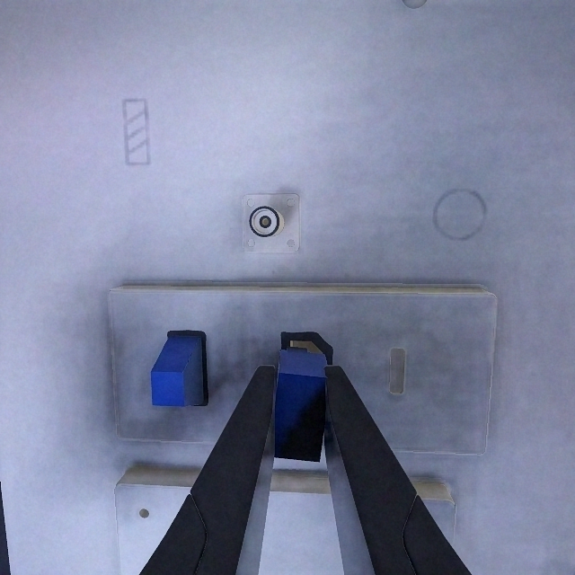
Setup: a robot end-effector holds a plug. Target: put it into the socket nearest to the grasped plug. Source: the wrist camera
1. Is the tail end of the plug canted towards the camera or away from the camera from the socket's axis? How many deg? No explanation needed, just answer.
away, 1 degree
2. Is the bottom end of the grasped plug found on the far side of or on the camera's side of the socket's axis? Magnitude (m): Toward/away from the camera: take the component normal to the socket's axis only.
0.000 m
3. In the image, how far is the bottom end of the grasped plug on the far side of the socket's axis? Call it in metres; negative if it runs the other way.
0.000
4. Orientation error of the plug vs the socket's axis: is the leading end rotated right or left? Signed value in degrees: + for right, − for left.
-4
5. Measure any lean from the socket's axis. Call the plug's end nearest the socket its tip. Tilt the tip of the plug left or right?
Right
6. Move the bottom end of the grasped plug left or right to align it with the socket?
right
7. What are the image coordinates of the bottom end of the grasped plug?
(297, 374)
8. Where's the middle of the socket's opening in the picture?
(305, 371)
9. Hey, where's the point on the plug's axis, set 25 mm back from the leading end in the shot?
(299, 414)
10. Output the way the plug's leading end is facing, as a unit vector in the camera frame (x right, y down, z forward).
[0.01, -0.16, 0.99]
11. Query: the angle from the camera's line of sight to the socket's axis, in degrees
20 degrees
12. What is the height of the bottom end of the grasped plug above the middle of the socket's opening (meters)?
0.003 m
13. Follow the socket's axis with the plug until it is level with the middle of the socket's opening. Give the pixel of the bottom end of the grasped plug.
(297, 370)
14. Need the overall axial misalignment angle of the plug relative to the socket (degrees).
4 degrees
